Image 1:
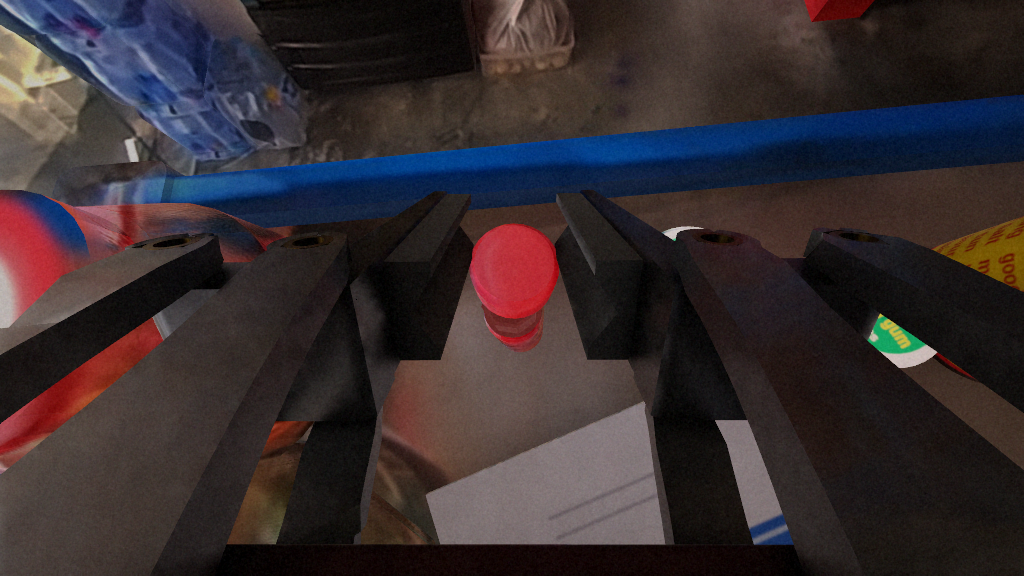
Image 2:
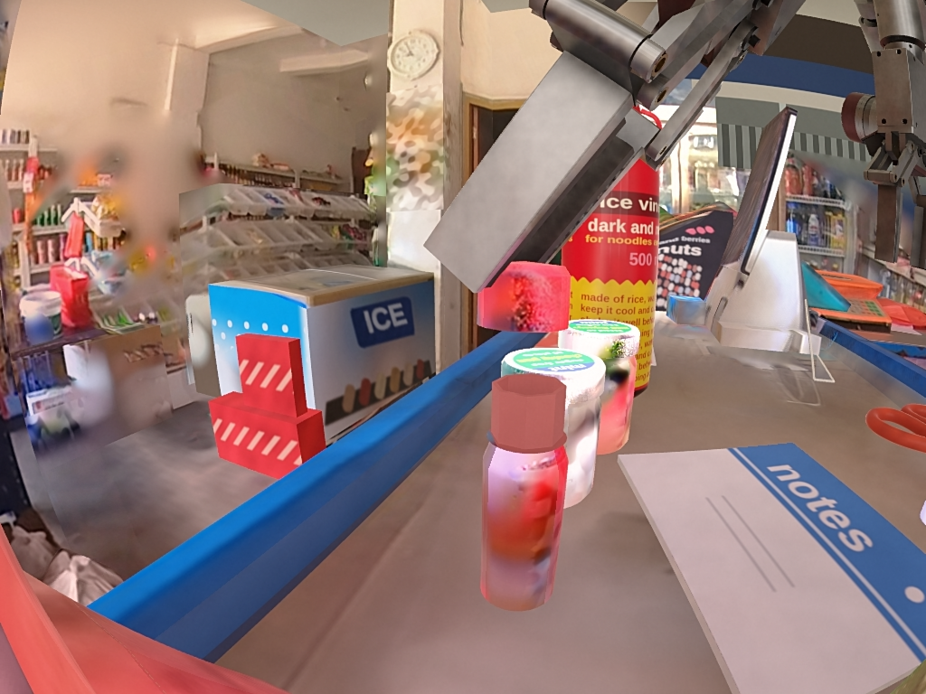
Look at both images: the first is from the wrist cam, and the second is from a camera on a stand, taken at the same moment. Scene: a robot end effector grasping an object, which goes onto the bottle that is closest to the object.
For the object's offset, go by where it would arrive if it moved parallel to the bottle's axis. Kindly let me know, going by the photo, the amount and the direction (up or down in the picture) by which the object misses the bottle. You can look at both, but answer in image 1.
Up, 3.7 mm

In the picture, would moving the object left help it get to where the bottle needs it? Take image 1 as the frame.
Yes

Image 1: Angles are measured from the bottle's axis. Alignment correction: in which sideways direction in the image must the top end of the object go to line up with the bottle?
Left
